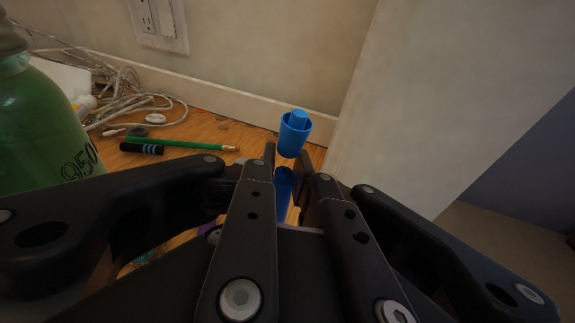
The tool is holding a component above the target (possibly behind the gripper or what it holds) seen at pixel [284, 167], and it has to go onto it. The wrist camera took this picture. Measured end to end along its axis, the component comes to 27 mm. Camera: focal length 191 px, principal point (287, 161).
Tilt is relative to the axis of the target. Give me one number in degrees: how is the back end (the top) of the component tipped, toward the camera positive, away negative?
+7°

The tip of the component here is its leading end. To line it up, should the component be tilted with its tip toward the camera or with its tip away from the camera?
Tilt it 7° with its tip toward the camera.

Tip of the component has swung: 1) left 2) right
1

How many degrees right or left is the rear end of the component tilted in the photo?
6° right.
